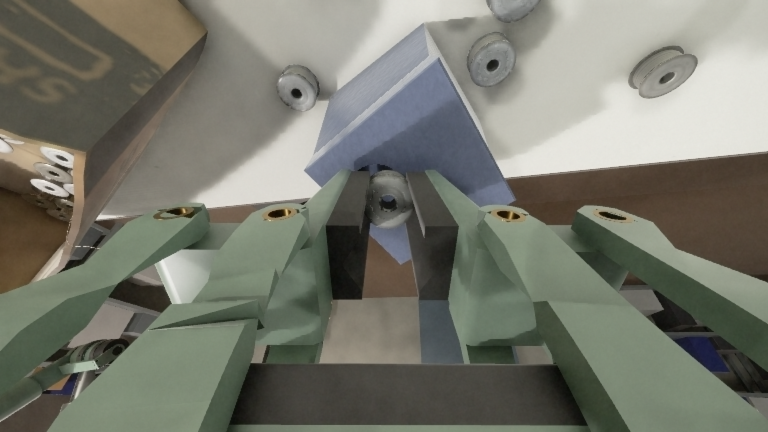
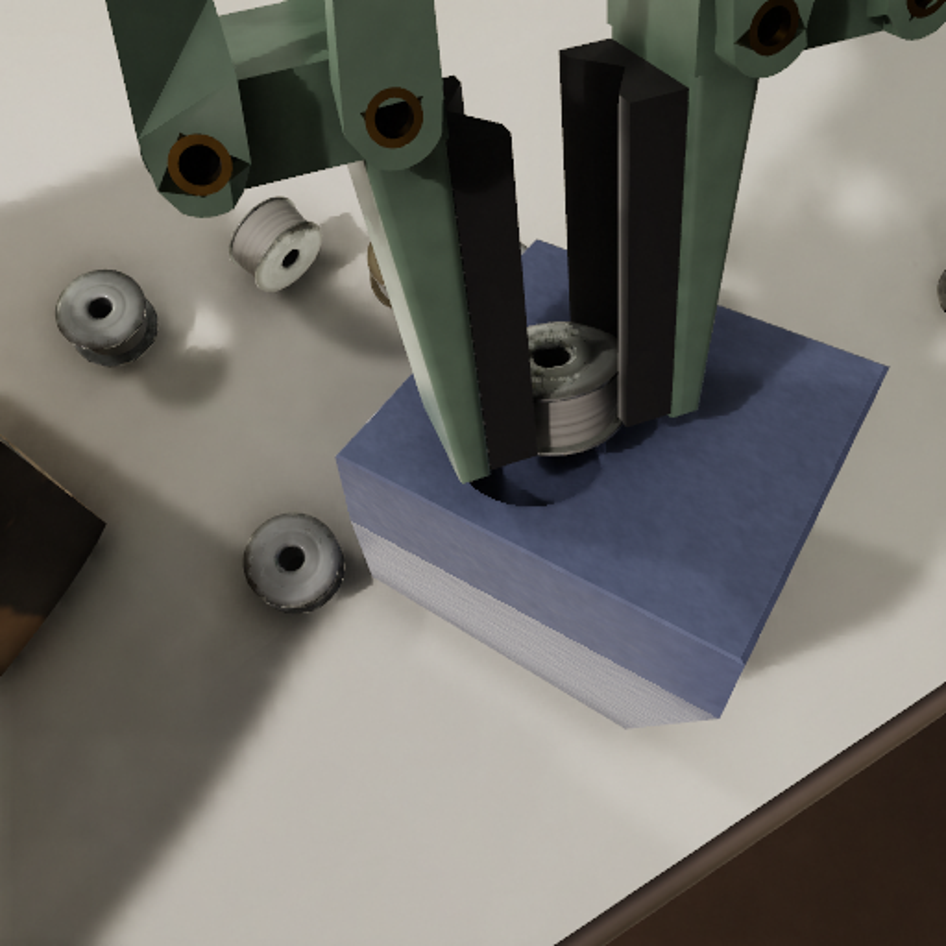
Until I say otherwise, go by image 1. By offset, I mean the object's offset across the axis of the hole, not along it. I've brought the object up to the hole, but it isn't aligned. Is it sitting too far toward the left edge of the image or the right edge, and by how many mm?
The right edge, 5.0 mm
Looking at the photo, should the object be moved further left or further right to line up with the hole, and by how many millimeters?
Further left, 5.0 mm
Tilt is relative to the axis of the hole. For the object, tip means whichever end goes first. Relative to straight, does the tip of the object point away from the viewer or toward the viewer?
away
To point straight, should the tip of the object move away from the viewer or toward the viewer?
toward
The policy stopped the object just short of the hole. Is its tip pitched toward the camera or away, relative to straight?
Its tip is pitched away from the camera.
